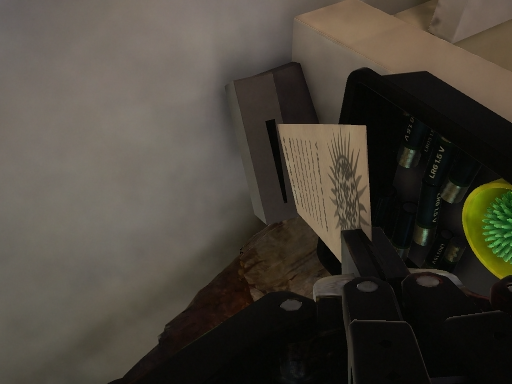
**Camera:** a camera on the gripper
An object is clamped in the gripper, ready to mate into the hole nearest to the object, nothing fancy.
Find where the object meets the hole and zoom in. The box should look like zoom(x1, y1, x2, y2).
zoom(230, 40, 510, 320)
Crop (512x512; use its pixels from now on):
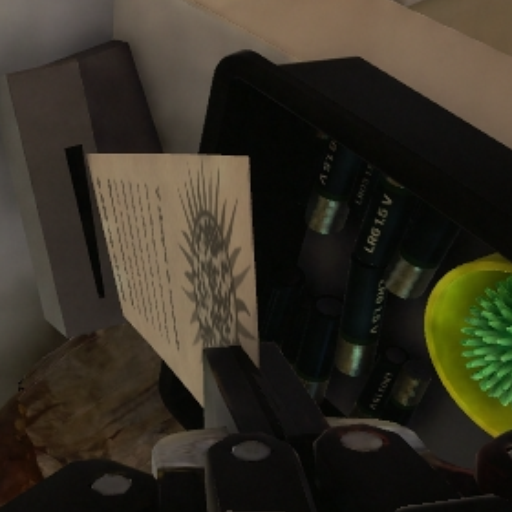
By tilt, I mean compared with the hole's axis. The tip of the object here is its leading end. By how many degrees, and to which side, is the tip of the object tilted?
5° to the right
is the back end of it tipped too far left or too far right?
left
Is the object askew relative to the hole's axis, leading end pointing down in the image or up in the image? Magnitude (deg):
up, 1°
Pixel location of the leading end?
(105, 235)
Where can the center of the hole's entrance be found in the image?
(84, 223)
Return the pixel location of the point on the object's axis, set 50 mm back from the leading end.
(133, 252)
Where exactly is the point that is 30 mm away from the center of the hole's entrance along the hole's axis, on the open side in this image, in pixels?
(103, 229)
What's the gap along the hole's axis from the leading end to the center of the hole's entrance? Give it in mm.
Can't tell exactly from nearly end-on: probably 33 to 71 mm. A side view would help.
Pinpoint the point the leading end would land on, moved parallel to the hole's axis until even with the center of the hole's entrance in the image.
(70, 225)
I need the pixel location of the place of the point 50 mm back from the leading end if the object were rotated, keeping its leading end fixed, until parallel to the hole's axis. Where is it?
(150, 249)
